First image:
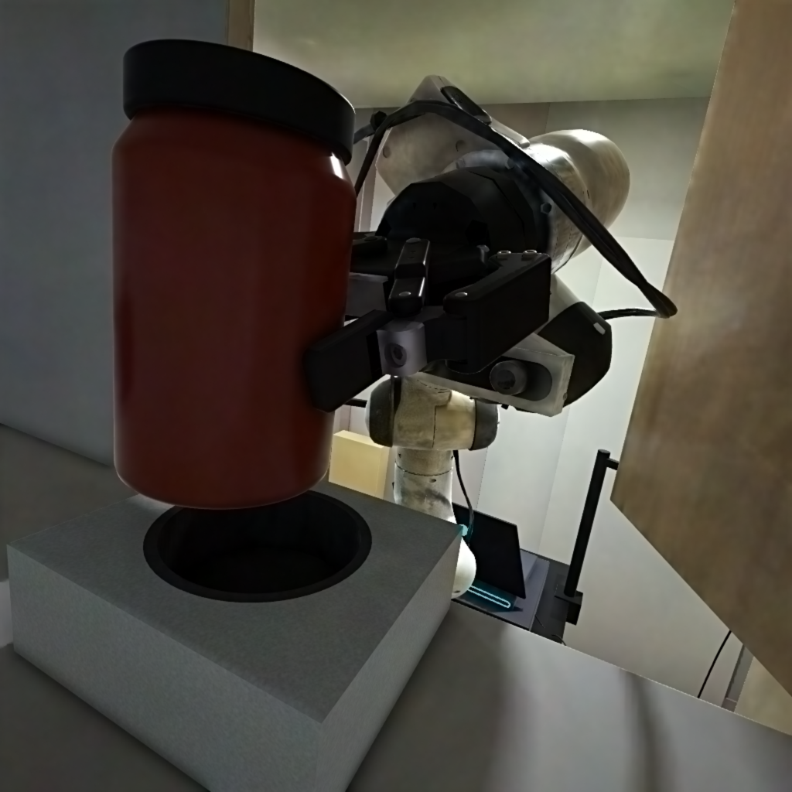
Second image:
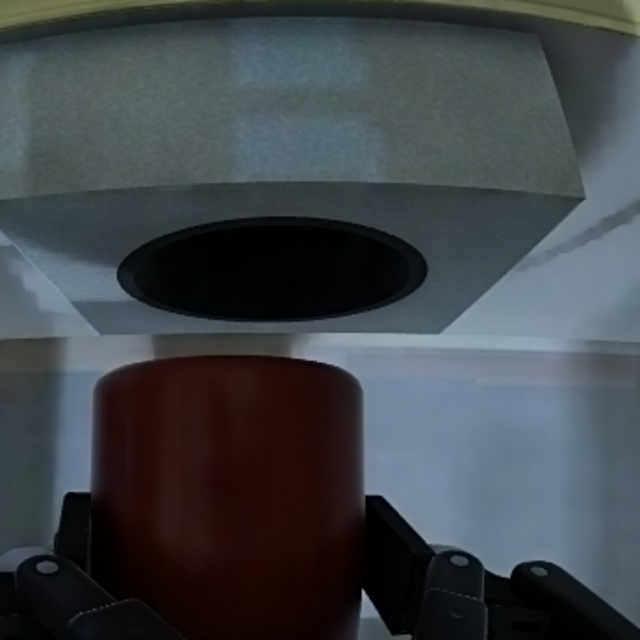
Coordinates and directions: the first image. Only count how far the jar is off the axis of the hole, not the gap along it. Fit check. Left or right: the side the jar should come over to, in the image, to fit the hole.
Right
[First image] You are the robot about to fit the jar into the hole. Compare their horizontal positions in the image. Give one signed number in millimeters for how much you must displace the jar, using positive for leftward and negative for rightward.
-14.0 mm
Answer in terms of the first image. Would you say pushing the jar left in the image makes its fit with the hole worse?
Yes
